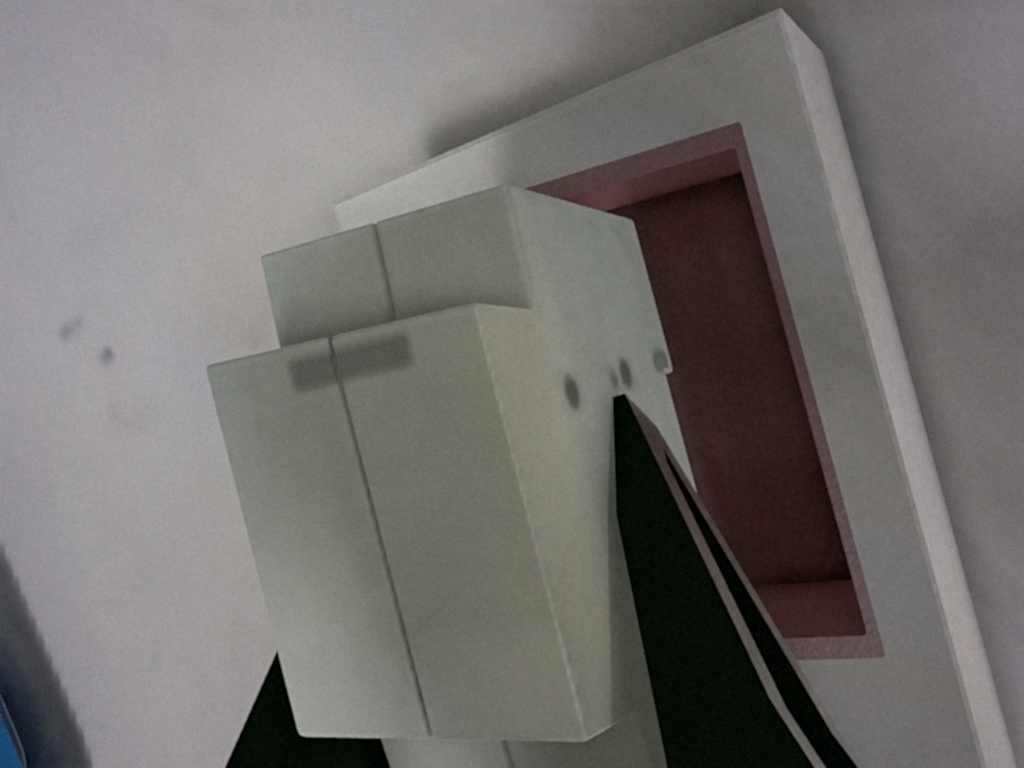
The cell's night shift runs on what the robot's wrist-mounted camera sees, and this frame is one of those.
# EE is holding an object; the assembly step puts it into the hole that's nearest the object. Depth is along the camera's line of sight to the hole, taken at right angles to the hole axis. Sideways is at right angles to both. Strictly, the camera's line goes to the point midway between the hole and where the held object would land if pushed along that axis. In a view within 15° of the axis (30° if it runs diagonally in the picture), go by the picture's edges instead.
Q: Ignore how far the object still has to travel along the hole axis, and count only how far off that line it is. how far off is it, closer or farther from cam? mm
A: farther, 9 mm

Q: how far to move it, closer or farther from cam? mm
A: closer, 9 mm

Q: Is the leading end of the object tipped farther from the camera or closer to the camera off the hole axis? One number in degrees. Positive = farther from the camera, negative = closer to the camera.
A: 1

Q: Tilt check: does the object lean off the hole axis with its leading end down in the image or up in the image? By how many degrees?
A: up, 1°

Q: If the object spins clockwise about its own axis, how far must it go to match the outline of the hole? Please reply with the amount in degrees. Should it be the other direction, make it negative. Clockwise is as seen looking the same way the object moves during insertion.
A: 0

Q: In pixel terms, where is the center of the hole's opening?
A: (682, 411)

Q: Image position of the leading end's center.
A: (587, 472)

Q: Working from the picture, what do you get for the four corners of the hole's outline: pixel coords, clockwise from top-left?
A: (519, 212), (731, 132), (867, 634), (640, 655)

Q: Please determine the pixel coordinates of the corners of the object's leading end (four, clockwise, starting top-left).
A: (430, 270), (628, 202), (760, 696), (550, 710)

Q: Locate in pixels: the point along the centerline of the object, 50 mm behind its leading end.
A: (395, 588)

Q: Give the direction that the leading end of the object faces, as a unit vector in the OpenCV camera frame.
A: [0.44, -0.13, 0.89]

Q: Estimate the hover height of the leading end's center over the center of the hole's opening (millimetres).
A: 23 mm

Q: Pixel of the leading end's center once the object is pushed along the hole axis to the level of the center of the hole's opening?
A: (641, 442)

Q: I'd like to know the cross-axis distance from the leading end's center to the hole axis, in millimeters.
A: 9 mm
